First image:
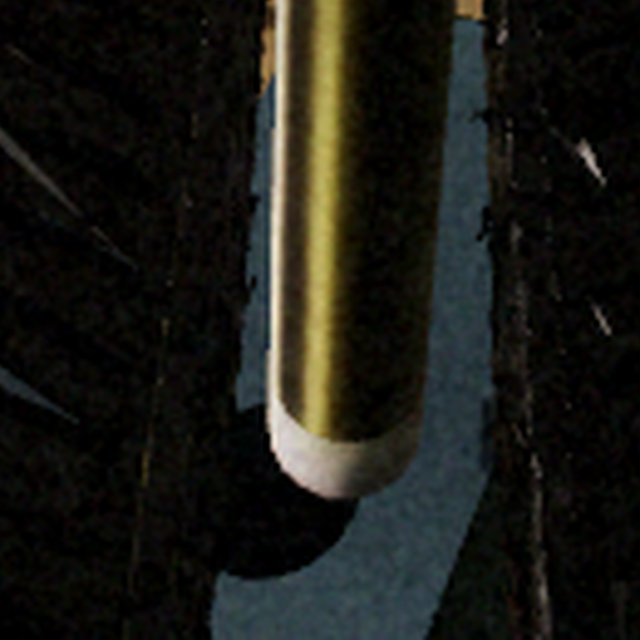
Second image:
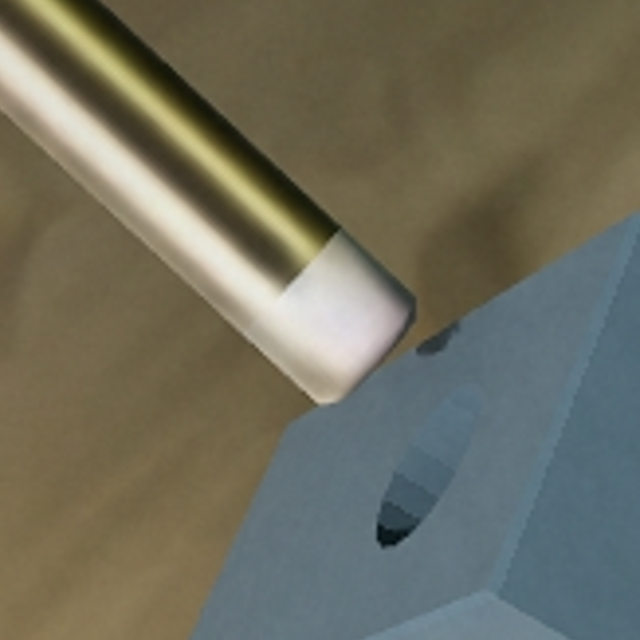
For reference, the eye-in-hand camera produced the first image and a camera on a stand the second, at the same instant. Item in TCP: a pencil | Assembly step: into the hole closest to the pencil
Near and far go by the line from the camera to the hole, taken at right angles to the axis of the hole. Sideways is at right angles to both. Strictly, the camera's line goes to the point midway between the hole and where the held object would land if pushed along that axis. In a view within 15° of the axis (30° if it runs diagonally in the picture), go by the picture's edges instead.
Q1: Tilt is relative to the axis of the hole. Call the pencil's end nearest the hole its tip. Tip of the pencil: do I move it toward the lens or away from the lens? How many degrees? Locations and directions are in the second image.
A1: Away from the lens, 8°
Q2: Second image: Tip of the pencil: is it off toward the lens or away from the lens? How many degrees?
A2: Toward the lens, 8°
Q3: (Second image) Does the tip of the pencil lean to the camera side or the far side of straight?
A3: It leans to the camera side, by 8°.
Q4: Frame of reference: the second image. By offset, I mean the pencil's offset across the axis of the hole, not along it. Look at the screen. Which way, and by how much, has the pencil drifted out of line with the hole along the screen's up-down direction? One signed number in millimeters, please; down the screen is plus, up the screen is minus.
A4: -3.7 mm
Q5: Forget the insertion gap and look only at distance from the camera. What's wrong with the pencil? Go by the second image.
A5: Too far from the camera.
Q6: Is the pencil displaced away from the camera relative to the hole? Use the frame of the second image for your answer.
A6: Yes
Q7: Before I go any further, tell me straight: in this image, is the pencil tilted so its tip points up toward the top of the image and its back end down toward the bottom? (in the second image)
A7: No
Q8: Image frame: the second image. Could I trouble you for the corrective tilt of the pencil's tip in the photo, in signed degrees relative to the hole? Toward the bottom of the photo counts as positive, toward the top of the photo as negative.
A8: -12°
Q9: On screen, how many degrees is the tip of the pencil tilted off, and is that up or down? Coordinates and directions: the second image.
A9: 12°, down
